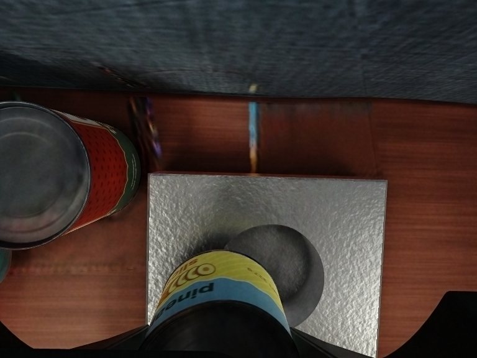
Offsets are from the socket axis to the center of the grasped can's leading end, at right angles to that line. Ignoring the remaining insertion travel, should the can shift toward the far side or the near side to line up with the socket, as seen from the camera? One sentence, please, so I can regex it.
It should shift toward the near side.
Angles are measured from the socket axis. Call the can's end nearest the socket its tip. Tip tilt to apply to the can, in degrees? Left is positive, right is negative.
+2°
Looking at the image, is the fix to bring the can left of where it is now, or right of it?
The fix is to bring it right.
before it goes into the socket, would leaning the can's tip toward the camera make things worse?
yes
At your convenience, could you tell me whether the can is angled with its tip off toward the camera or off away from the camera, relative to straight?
Toward
